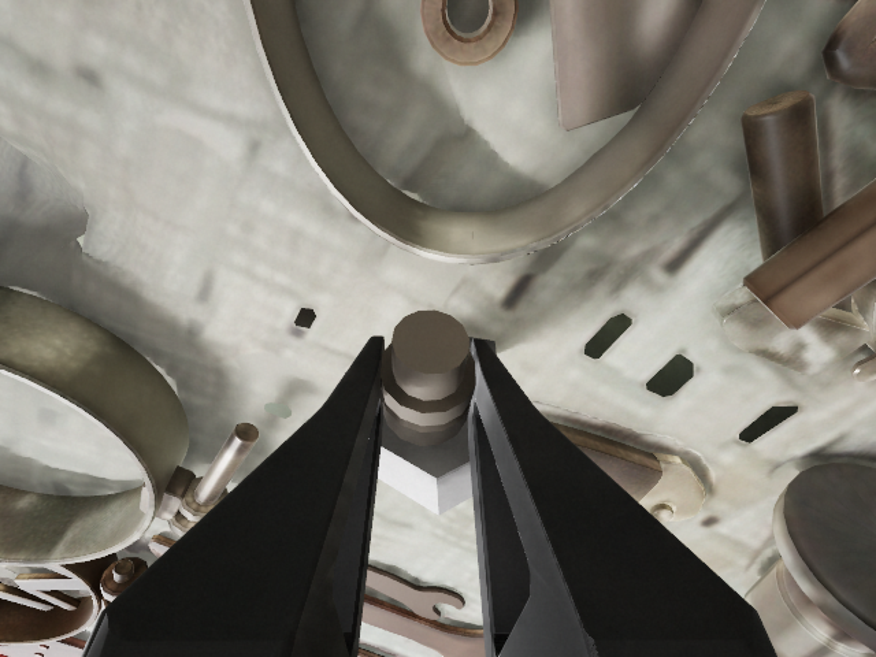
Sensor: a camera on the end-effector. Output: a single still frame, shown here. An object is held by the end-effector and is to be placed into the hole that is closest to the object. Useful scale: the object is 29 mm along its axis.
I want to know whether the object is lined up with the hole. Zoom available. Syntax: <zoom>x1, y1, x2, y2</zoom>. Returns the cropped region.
<zoom>290, 260, 560, 530</zoom>
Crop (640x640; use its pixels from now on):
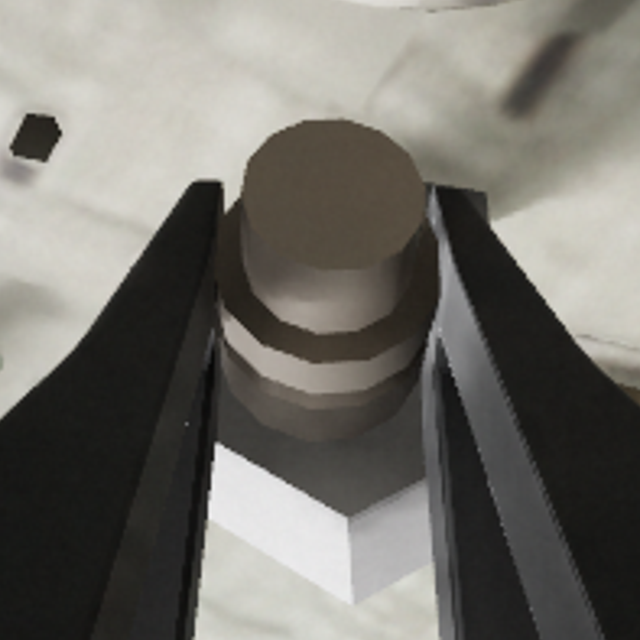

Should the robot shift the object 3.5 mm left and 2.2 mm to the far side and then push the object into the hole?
Not yet. That move goes the wrong way. Swing the object's back end 5° left and 6° to the far side, pivoting on its leading end. Move the object 3.5 mm right and 2.2 mm to the far side. Then guide it straight in.
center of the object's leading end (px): [321, 344]
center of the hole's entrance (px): [352, 345]
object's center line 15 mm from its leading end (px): [328, 273]
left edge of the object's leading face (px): [217, 347]
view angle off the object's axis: 27°
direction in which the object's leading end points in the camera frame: [-0.07, 0.59, 0.81]
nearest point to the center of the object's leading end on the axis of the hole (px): [352, 325]
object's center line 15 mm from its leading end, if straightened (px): [314, 260]
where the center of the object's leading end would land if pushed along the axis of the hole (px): [322, 364]
